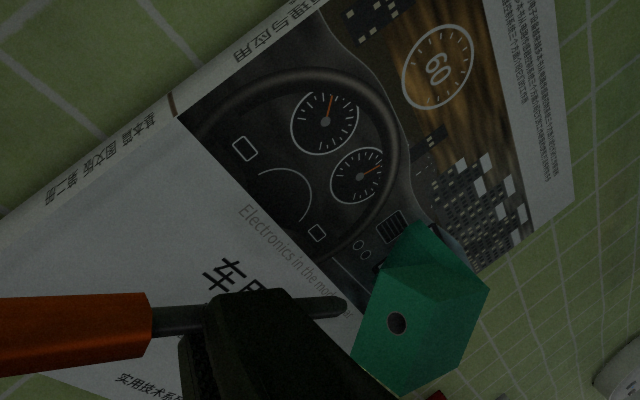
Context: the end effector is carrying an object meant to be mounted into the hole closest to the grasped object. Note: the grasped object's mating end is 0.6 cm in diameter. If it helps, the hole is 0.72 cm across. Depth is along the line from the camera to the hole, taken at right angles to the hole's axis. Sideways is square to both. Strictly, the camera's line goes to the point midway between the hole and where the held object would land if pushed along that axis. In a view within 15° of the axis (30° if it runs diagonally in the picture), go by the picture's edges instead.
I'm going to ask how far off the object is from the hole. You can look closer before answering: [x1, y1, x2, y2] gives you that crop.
[290, 250, 440, 400]
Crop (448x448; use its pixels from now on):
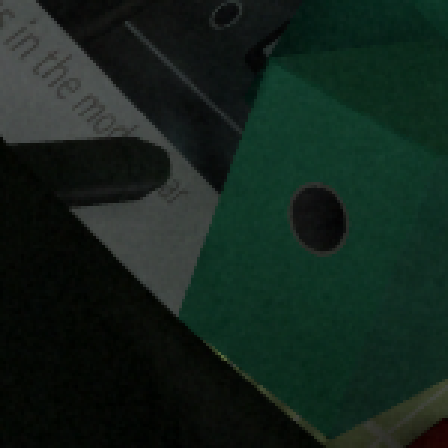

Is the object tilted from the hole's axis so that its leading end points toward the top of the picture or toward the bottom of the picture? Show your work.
Leading end at x=156, y=166
10 mm back along its center line: x=84, y=172
If it were straight, that would be at x=87, y=179
The difference has a component of 7.7 px toward the top of the picture
At about 11.18 px/mm, that's 7.7 / 11.18 = 0.7 mm
Its tail end leans asin(0.7 / 10) = 4° that way, so its leading end points toward the bottom of the picture
Final answer: down

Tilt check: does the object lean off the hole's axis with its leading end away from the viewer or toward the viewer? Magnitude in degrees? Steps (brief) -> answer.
Leading end at x=156, y=166
10 mm back along its center line: x=84, y=172
If it were straight, that would be at x=87, y=179
The difference has a component of 2.3 px away from the viewer
At about 8.03 px/mm, that's 2.3 / 8.03 = 0.3 mm
Its tail end leans asin(0.3 / 10) = 2° that way, so its leading end points toward the viewer
Final answer: toward, 2°
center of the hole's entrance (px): x=318, y=219
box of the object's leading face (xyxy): [137, 140, 175, 191]
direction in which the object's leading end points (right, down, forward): [0.70, 0.11, 0.71]
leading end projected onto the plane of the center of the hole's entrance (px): x=315, y=134
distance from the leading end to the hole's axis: 9.4 mm
